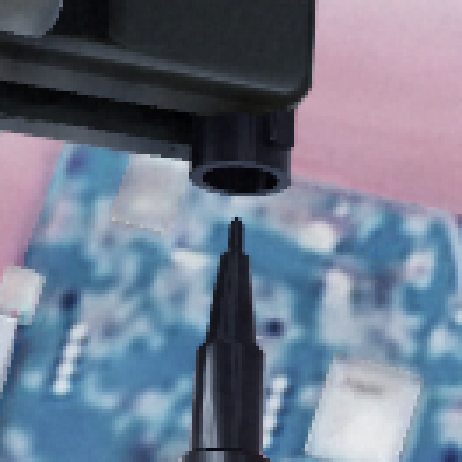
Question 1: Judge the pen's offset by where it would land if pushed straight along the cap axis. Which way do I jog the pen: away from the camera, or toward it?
toward
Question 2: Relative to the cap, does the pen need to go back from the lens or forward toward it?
Forward toward the lens, 1.8 mm.
